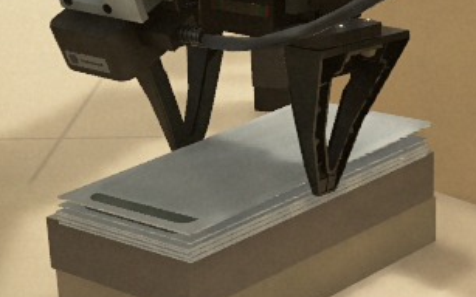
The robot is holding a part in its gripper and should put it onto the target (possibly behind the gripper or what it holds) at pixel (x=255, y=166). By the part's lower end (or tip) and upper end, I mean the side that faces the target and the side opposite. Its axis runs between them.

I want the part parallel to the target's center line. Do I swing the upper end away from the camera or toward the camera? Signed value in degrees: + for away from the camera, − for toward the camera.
0.7

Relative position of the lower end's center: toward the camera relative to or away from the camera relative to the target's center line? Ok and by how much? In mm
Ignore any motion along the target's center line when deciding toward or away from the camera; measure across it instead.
Unclear from this view: somewhere between 9.0 mm toward and 2.0 mm away. A closer look or another angle would help.

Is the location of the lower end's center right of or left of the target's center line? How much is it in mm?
Left, 0.2 mm

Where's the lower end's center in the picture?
(255, 159)

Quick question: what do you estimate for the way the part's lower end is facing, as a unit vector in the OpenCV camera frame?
[0.04, 0.93, 0.36]

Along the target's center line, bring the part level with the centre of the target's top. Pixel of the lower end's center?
(255, 169)
